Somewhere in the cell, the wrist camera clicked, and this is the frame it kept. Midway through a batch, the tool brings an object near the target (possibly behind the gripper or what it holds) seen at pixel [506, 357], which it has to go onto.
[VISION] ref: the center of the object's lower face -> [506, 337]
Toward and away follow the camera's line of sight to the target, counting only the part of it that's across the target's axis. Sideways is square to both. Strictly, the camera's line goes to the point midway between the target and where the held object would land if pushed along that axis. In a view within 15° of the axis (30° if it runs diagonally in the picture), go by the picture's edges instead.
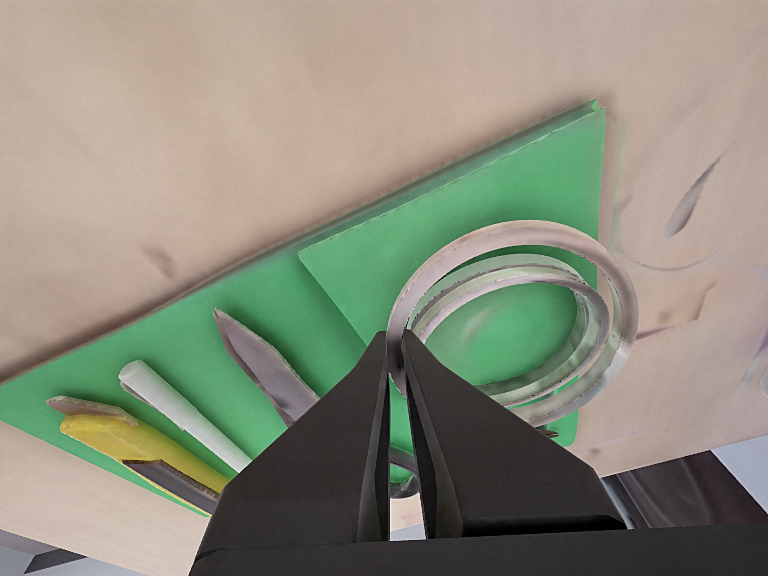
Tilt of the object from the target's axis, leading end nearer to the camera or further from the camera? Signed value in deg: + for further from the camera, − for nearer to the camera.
+9
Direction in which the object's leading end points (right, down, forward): [-0.03, -0.46, 0.89]
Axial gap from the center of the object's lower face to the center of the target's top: 9.5 mm
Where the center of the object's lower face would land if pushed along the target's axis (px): [497, 320]

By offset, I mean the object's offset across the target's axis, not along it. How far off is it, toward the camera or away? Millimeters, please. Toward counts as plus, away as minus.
+22.7 mm

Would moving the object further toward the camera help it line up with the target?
No
